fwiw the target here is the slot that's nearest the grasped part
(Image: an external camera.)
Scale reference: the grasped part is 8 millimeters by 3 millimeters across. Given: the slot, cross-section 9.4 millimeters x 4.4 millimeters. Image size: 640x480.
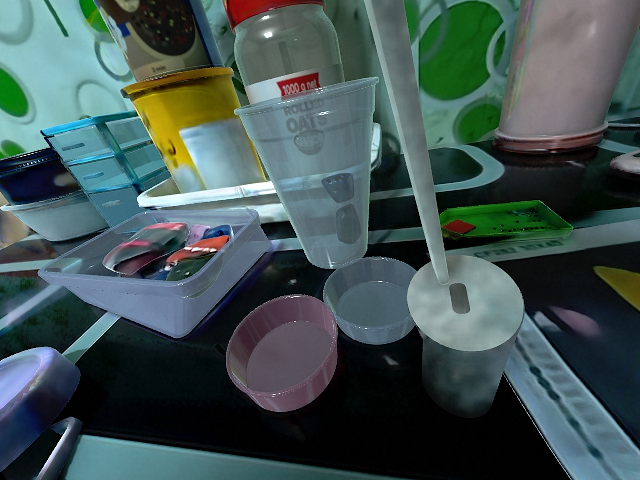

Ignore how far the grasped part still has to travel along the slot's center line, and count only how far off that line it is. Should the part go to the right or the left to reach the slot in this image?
The right
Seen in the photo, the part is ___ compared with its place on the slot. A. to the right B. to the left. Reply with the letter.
B
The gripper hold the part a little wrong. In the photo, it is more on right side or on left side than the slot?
Left side
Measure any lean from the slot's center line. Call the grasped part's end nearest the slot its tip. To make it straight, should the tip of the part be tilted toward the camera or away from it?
The tip should be tilted 3° toward the camera.
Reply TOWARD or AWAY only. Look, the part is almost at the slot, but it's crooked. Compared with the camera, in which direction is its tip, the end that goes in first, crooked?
AWAY
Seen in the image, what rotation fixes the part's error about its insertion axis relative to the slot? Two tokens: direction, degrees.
clockwise 12
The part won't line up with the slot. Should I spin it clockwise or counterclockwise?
Spin it 12° clockwise.
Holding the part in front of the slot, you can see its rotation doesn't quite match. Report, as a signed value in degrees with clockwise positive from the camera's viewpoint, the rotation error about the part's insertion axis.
-12 degrees
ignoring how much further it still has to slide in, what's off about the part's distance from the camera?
it's too far
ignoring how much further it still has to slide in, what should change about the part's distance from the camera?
make it closer
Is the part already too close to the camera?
No
